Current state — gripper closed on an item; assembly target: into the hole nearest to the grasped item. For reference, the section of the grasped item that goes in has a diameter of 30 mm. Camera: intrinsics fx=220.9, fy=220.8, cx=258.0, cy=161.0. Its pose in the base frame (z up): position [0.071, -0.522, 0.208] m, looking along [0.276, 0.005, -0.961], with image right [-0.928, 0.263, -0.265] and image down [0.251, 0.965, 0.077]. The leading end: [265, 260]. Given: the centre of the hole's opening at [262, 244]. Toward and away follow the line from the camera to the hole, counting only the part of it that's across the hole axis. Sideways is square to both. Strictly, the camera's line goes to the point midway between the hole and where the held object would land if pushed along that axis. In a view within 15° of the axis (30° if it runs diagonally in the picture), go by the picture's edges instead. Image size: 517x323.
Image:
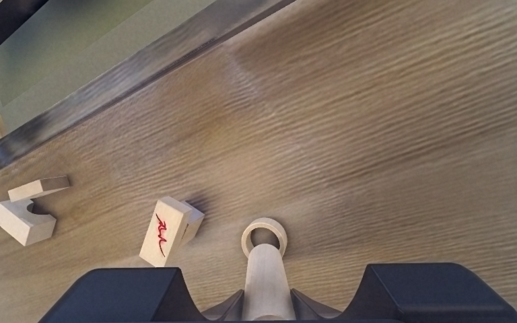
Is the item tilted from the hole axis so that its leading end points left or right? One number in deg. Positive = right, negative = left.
-11

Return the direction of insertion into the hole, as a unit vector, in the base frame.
[0.00, 0.00, -1.00]

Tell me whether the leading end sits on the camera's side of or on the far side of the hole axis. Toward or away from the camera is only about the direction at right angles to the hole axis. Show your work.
Leading end at [265, 260], hole at [262, 244]
Gap along the axis ≈ 9.4 mm
Pushed straight in, it lands at [267, 255]
Its miss has a component of 6.6 px away from the camera
Scale that way ≈ 0.99 px/mm
Offset = 6.6 / 0.99 = 6.7 mm
Answer: Far side

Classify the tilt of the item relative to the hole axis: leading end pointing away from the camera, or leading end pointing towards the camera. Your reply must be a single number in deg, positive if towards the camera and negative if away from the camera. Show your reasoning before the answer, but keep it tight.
Leading end at [265, 260]
50 mm back along its center line: [266, 294]
If it were straight, that would be at [247, 298]
The difference has a component of 12.3 px towards the camera
At about 1.32 px/mm, that's 12.3 / 1.32 = 9.3 mm
Its back end leans asin(9.3 / 50) = 11° that way, so its leading end points away from the camera
Answer: -11

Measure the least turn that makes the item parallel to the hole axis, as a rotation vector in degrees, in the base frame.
[-1, 16, 0]

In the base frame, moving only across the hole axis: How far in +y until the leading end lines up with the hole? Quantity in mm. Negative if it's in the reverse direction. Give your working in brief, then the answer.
Move right ≈ -8.5 mm, along [-0.75, 0.66, 0.00]
Move away from the camera ≈ -6.7 mm, along [0.66, 0.75, 0.00]
y: -8.5 × 0.66 + -6.7 × 0.75 = -10.6 mm
Answer: -10.6
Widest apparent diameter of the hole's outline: 37 px
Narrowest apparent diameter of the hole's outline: 33 px
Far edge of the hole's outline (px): [254, 259]
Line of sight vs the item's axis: 24°
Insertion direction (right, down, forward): [0.26, -0.08, 0.96]
